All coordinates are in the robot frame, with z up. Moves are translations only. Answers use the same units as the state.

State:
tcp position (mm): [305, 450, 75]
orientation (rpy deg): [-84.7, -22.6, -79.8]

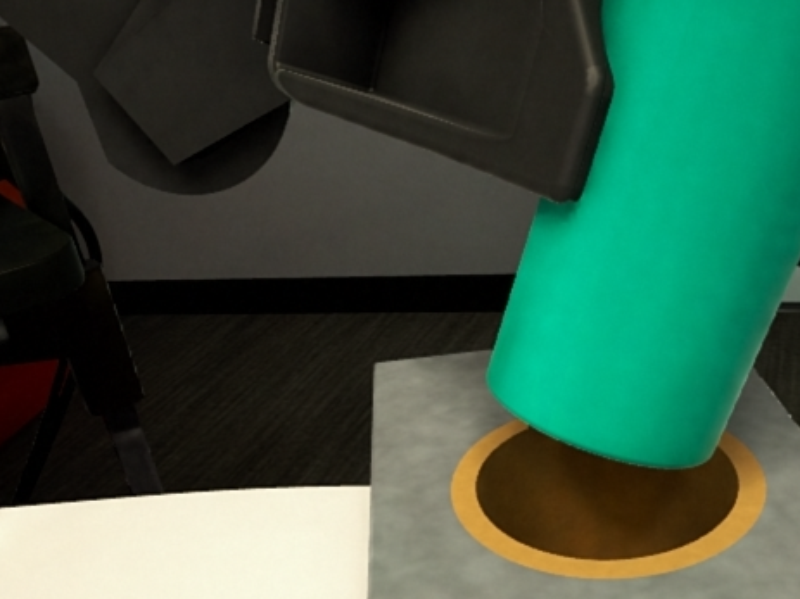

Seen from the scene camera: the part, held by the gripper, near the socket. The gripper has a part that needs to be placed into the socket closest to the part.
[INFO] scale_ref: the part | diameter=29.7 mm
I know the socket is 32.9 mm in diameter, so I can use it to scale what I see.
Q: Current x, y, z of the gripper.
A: [305, 450, 75]
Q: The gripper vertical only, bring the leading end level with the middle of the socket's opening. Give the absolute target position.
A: [305, 450, 67]
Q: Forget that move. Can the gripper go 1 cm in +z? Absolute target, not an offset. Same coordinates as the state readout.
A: [305, 450, 85]
